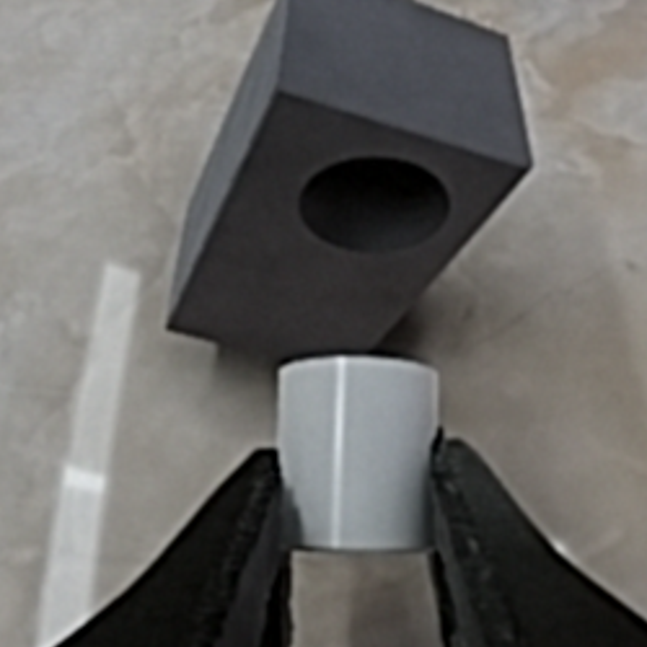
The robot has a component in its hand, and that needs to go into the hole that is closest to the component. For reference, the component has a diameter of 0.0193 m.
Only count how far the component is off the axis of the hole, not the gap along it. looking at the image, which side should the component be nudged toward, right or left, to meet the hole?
right
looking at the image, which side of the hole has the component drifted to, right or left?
left
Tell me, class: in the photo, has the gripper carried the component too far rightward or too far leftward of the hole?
It has carried it too far leftward.
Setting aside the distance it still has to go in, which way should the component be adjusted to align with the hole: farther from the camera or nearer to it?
Nearer
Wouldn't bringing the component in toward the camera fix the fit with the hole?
Yes
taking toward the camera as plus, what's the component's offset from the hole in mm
-4.1 mm
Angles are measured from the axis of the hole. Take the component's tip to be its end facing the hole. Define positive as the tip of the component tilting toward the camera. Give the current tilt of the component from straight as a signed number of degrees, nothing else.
14.7
